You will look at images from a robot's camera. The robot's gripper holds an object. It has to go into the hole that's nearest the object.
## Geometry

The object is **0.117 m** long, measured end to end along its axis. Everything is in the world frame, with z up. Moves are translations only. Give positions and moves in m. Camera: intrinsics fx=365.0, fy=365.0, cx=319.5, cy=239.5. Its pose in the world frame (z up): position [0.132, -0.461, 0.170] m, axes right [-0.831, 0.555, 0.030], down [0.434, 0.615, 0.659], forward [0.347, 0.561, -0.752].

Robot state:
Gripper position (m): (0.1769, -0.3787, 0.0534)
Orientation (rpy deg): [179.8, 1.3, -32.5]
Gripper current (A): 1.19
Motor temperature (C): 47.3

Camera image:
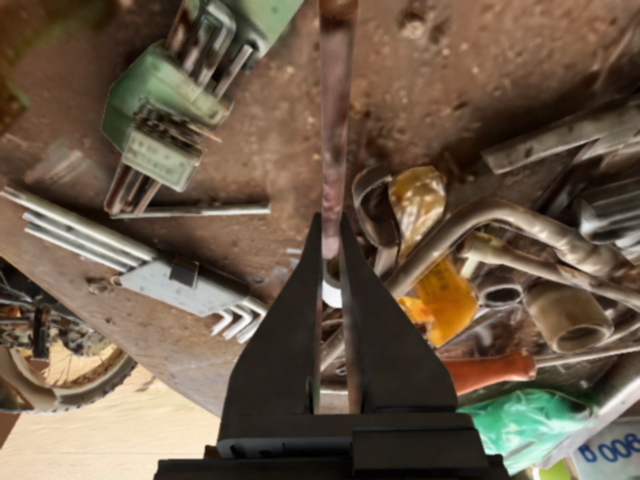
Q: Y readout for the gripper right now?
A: -0.3787 m

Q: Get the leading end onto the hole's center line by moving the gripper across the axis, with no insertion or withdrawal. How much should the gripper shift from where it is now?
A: (-0.0038, 0.0054, 0.0048)
